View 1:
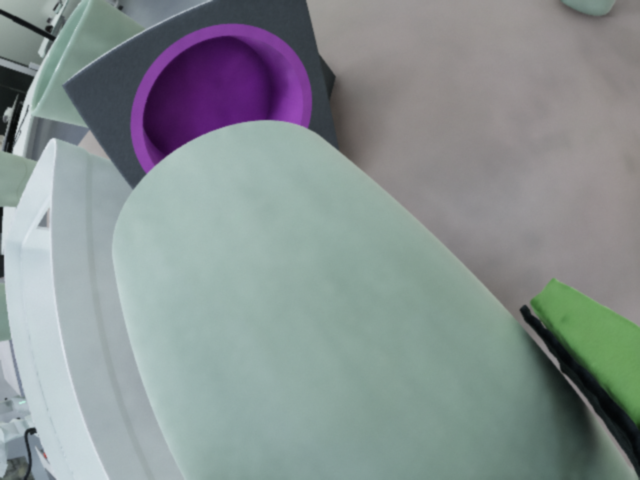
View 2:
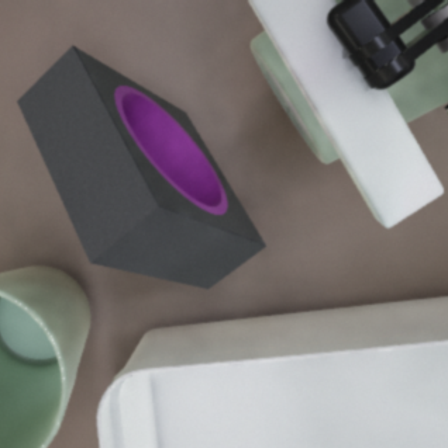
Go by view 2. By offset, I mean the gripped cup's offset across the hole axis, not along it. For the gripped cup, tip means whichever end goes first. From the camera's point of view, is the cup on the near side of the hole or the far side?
The near side.

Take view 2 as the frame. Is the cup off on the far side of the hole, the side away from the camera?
No

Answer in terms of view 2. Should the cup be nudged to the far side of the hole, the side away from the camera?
Yes

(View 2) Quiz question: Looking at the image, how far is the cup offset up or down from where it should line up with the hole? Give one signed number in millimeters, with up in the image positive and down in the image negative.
-18 mm

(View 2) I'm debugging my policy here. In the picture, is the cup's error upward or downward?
Downward

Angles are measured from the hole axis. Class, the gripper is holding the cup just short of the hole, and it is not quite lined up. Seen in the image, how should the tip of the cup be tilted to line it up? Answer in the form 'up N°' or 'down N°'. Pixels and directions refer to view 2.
down 7.9°

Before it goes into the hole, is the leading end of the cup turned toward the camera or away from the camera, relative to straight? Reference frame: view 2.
toward

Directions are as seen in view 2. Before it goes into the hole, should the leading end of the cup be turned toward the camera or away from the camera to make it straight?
away

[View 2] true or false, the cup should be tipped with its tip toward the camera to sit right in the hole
false
